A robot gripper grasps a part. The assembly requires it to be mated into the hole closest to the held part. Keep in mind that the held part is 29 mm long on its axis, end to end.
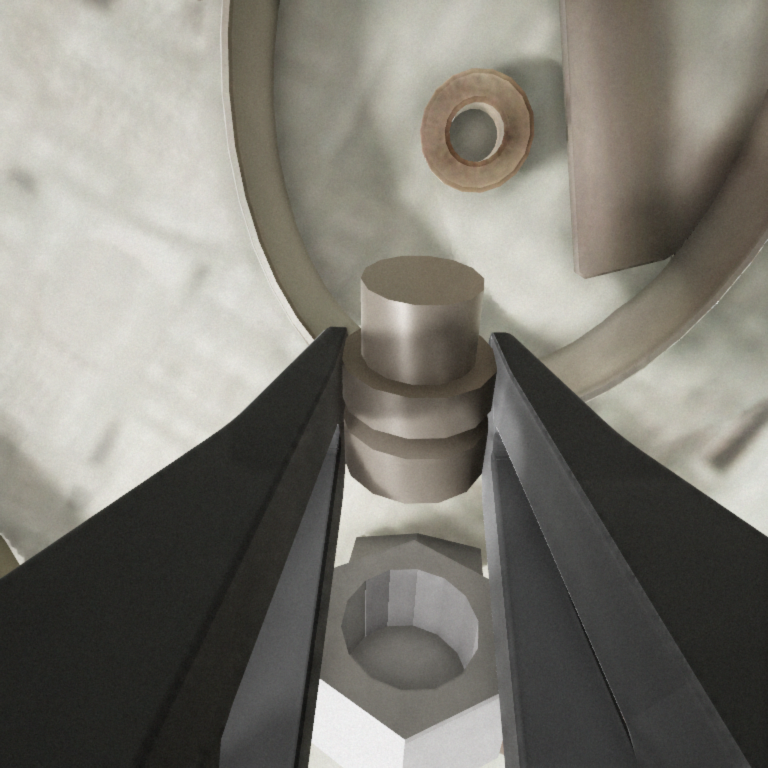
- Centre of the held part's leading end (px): (413, 453)
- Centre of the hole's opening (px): (410, 623)
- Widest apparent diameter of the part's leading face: 139 px
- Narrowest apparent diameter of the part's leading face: 91 px
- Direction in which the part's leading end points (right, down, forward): [-0.03, 0.83, 0.55]
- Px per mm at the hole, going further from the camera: 4.9
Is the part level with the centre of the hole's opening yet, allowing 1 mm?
No
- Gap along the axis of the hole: 34.4 mm
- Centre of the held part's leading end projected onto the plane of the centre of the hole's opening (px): (403, 598)
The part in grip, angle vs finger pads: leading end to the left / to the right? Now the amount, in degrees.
Left, 1°
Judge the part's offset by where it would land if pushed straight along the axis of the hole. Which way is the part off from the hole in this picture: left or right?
left
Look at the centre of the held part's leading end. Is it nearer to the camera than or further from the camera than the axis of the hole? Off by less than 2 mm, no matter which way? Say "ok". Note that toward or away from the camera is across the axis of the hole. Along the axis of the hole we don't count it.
Further
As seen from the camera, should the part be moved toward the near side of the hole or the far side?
near
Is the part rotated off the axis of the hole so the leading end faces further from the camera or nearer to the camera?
Further
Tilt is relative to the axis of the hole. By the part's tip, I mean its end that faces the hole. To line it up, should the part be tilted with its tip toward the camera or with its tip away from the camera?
Tilt it 2° with its tip toward the camera.
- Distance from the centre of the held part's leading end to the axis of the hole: 5.5 mm
